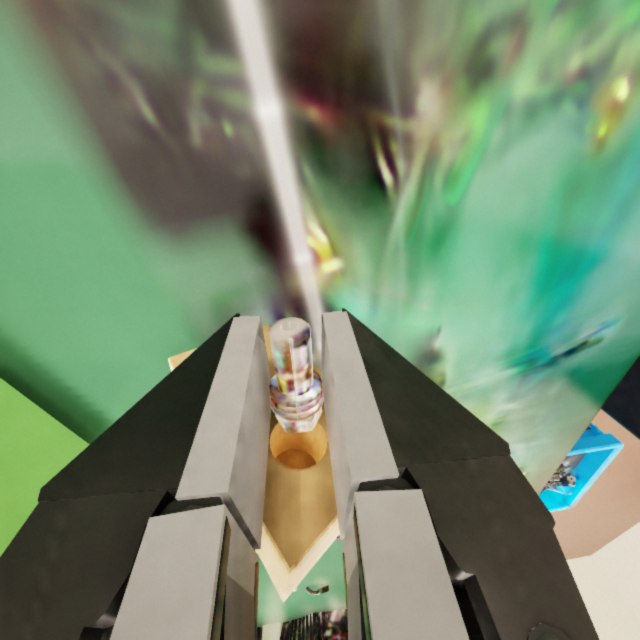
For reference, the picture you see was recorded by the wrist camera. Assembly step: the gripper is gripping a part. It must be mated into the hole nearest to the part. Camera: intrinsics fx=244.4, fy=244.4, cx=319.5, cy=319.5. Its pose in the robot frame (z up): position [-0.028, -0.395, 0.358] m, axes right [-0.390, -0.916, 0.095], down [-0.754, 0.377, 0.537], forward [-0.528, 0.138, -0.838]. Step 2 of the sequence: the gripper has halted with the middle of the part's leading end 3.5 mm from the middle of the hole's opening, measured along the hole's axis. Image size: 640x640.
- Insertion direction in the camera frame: [-0.13, 0.84, 0.52]

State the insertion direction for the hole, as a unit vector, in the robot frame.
[-0.86, 0.51, 0.00]

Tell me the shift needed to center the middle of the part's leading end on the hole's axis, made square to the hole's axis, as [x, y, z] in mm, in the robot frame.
[0.0, 0.0, 5.2]

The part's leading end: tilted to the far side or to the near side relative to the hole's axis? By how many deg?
Near side, 1 degree
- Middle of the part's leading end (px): x=299, y=415
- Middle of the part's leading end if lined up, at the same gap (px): x=299, y=432

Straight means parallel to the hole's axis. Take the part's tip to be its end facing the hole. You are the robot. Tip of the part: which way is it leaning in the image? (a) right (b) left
a
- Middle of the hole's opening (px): x=298, y=439
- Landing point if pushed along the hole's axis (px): x=298, y=423

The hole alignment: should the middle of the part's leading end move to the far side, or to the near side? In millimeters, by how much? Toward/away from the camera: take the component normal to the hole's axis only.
Near side, 5.1 mm

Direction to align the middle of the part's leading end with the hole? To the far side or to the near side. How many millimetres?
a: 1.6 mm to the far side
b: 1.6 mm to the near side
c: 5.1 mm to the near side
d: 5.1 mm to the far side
c

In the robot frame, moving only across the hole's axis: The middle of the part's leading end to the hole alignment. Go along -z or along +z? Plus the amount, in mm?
+z, 5.2 mm

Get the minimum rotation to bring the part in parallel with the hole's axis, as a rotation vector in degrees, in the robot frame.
[-1, -2, -9]
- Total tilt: 9 degrees
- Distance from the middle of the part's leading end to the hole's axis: 5.2 mm
